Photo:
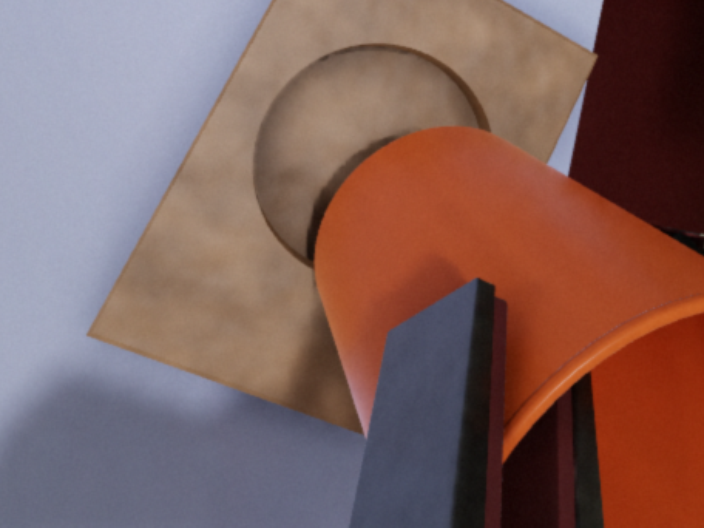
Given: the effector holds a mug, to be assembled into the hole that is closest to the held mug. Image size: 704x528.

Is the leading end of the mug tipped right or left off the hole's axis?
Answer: left
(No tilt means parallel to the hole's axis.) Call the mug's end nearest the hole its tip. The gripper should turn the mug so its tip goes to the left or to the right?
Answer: So the tip goes to the right.
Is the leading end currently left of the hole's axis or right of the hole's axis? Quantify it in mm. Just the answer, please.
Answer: right, 13 mm
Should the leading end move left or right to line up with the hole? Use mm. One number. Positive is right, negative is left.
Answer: -13
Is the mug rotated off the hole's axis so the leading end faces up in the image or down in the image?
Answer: up
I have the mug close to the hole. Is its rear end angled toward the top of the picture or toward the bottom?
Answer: Bottom
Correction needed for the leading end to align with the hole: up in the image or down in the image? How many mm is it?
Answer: up, 20 mm
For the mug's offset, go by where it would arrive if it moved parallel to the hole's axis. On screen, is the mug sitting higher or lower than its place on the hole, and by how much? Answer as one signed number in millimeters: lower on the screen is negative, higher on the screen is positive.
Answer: -20 mm
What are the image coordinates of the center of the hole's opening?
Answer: (380, 163)
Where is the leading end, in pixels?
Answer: (437, 241)
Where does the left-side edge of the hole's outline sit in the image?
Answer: (252, 167)
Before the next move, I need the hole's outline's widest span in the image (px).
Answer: 245 px
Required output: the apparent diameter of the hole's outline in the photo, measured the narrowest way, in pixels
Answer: 236 px
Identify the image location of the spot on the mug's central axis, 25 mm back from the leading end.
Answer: (472, 284)
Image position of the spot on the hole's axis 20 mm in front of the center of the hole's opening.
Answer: (391, 170)
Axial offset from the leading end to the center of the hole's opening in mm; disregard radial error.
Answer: Unclear when looking along the axis: about 0 to 25 mm. A look from the side would help.
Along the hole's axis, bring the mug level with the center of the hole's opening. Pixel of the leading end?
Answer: (423, 229)
